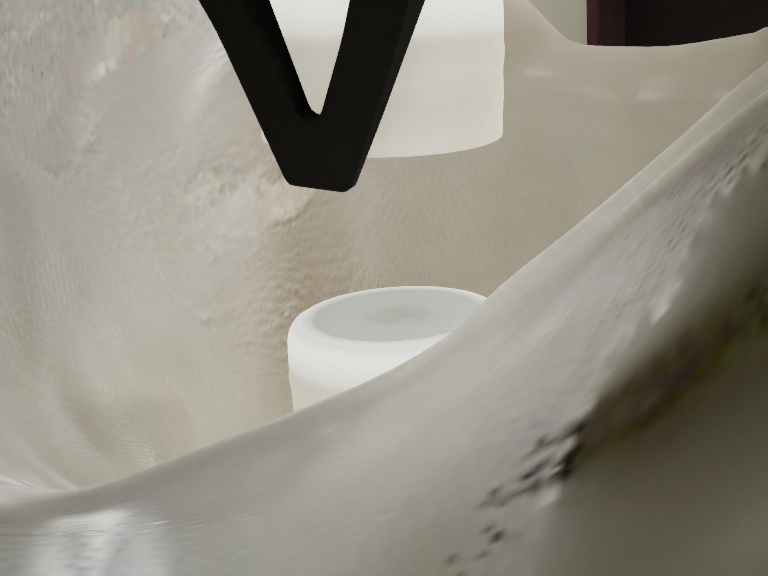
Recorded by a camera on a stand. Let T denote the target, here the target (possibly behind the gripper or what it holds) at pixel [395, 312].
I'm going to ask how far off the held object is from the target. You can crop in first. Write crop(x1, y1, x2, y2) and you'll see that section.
crop(130, 50, 540, 460)
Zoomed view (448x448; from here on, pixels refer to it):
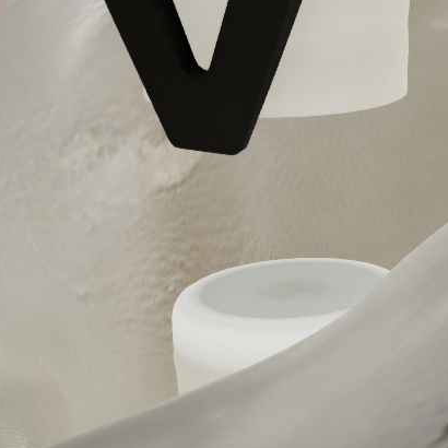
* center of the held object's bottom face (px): x=275, y=90
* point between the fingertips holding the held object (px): x=261, y=118
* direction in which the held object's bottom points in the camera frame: [0.02, 0.94, 0.34]
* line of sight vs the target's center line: 72 deg
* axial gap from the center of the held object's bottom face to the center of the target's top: 42 mm
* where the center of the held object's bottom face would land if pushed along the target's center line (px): x=290, y=286
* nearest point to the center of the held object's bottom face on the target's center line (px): x=275, y=90

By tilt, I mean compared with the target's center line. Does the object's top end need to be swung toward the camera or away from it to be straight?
The top end needs to be swung away from the camera.

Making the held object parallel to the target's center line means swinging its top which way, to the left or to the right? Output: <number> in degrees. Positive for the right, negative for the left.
-3

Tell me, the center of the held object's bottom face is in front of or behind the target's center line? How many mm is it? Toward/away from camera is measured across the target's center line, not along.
0 mm
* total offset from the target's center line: 0 mm
